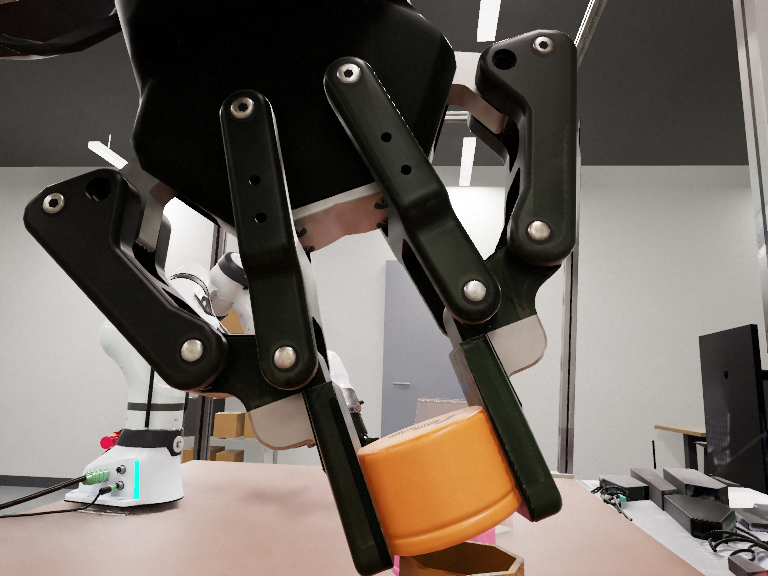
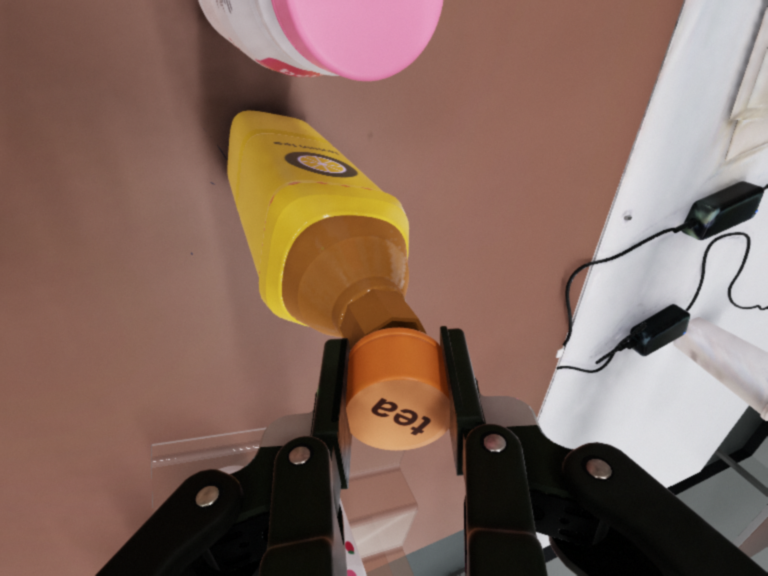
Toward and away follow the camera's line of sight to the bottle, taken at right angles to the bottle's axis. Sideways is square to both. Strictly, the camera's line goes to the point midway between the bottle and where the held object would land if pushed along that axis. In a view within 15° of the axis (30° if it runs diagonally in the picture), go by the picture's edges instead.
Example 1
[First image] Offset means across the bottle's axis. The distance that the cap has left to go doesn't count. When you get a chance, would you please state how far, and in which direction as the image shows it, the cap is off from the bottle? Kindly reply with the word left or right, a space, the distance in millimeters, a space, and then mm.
left 1.7 mm

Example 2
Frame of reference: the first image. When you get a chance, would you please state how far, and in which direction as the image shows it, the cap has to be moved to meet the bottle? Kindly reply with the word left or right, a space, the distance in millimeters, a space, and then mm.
right 1.7 mm

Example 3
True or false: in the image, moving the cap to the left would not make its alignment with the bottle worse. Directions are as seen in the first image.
False

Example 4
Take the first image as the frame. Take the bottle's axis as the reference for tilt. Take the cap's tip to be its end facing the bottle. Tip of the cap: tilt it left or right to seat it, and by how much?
Left by 22°

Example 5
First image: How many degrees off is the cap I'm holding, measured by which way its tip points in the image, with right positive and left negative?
22°
